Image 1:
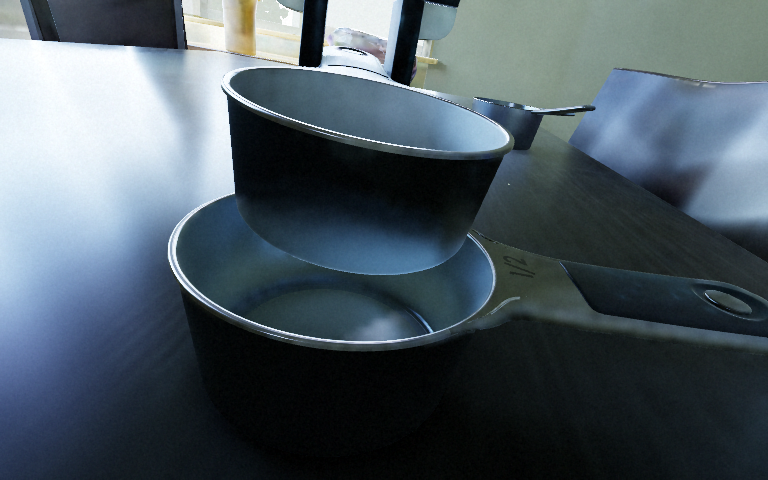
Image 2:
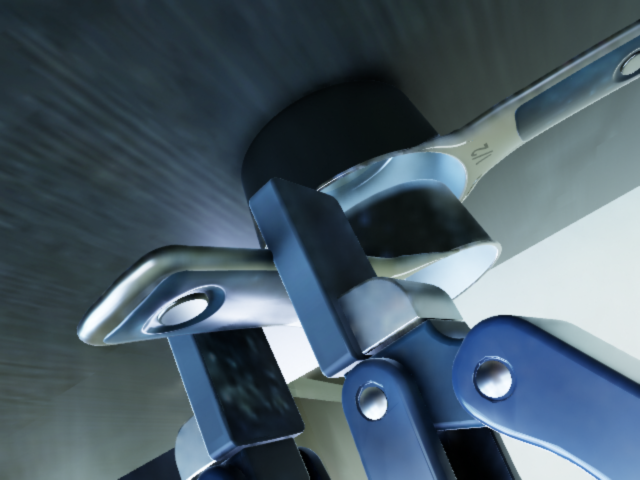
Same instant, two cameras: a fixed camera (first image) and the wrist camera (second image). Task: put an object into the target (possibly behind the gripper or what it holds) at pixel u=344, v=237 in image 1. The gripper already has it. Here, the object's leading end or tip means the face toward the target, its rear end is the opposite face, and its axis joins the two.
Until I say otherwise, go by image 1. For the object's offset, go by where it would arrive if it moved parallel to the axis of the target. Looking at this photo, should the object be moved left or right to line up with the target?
It should be moved left.
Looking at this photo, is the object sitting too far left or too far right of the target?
It's sitting too far right.
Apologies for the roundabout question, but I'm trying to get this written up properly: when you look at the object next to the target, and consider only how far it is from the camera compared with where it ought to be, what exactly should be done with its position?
Move it closer to the camera
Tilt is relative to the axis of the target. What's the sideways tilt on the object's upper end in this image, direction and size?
Right, 2°
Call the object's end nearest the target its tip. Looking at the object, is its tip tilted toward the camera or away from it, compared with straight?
away
